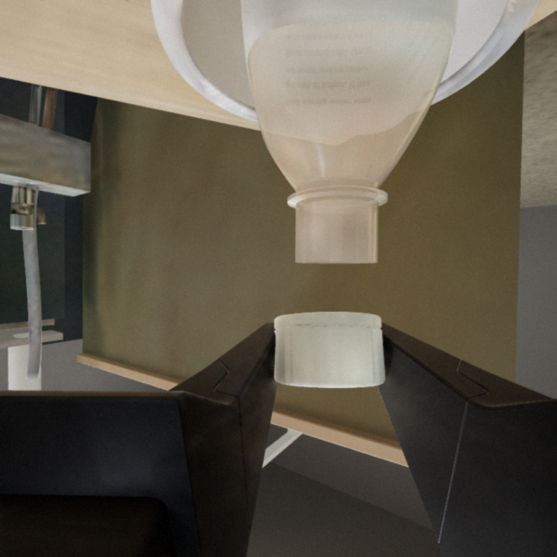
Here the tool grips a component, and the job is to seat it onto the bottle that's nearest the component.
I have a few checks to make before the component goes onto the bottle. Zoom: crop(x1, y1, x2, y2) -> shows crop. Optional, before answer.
crop(230, 240, 420, 430)
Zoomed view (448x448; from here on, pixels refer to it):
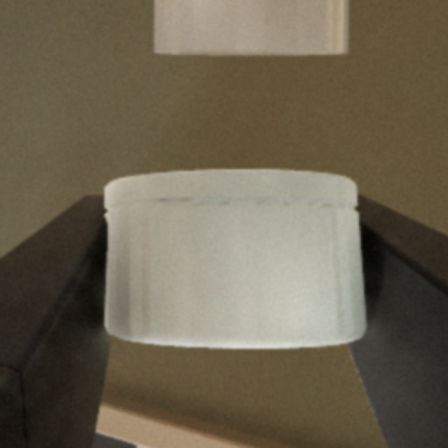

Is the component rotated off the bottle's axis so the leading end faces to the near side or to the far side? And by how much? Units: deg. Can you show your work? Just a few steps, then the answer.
If it were straight, the component would be seen about 98° from end-on
It's seen about 84° from end-on
Its rear end leans 98 - 84 = 14° to the near side, so its leading end points to the far side
Answer: Far side, 14 degrees

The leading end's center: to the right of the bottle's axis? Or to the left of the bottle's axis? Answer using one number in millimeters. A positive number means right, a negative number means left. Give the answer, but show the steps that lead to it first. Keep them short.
Leading end at (227, 184), bottle at (249, 53)
Gap along the axis ≈ 17.3 mm
Pushed straight on, it lands at (229, 53)
Its miss has a component of 20.0 px left
Scale that way ≈ 7.72 px/mm
Offset = 20.0 / 7.72 = 2.6 mm
Answer: -2.6

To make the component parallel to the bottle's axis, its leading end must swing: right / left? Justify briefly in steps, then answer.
Leading end at (227, 184)
10 mm back along its center line: (229, 262)
If it were straight, that would be at (226, 260)
The difference has a component of 3.8 px right
At about 7.75 px/mm, that's 3.8 / 7.75 = 0.5 mm
Its rear end leans asin(0.5 / 10) = 3° that way, so its leading end points left
Answer: Right
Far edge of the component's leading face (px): (229, 195)
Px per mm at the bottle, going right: 7.8
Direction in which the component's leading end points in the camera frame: [0.00, -0.97, 0.23]
